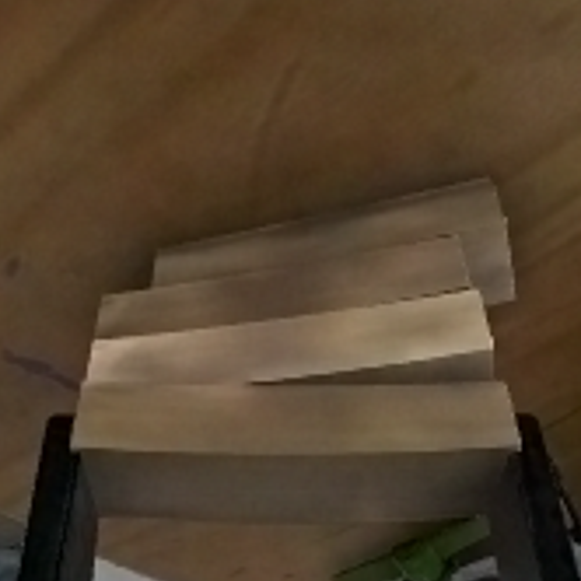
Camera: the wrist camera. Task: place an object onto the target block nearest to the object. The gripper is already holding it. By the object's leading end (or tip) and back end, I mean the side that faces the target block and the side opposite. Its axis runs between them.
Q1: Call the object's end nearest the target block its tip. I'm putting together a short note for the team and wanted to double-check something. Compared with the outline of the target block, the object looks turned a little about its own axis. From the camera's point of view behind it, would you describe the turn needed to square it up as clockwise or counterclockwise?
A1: Counterclockwise

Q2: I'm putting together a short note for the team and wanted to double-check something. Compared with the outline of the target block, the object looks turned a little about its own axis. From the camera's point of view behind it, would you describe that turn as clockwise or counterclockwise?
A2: Clockwise

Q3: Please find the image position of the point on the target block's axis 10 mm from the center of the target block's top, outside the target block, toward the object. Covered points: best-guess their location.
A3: [294, 462]

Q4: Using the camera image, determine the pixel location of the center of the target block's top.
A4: [293, 417]

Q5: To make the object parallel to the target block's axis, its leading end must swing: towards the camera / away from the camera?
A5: towards

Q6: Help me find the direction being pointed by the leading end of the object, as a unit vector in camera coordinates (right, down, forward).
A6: [-0.04, -0.55, 0.83]

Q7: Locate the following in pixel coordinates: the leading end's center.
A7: [294, 425]

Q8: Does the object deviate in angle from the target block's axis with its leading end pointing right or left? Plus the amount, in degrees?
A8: 0.0 deg

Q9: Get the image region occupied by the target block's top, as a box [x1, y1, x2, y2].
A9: [78, 346, 495, 467]

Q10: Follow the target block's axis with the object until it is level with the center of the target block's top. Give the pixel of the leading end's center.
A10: [293, 417]
